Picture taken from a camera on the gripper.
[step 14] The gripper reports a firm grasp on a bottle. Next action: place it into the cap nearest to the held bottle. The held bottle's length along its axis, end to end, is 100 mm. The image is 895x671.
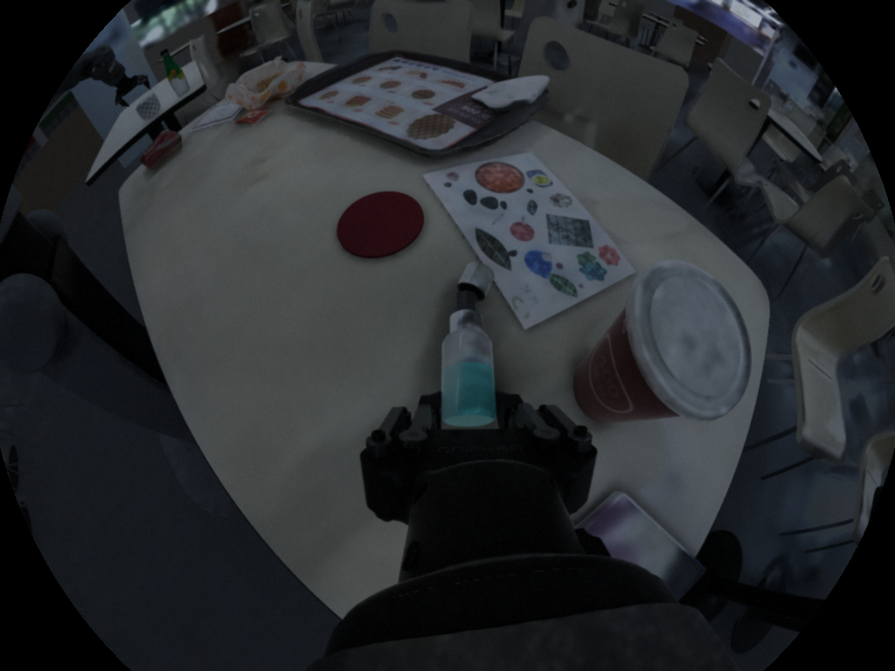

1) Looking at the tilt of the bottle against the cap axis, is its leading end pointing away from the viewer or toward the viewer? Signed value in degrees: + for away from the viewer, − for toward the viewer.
+13
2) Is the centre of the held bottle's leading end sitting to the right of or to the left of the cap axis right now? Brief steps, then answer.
Leading end at (465, 297), cap at (471, 291)
Gap along the axis ≈ 6.9 mm
Pushed straight in, it lands at (468, 291)
Its miss has a component of 2.4 px to the left
Scale that way ≈ 1.23 px/mm
Offset = 2.4 / 1.23 = 2.0 mm
Answer: Left
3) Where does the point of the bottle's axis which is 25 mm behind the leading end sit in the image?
(466, 324)
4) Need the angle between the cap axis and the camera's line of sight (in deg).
62°
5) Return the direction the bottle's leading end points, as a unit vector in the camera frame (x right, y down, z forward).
[0.00, -0.87, 0.49]
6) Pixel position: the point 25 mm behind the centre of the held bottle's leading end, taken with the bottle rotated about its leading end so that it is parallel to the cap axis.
(452, 323)
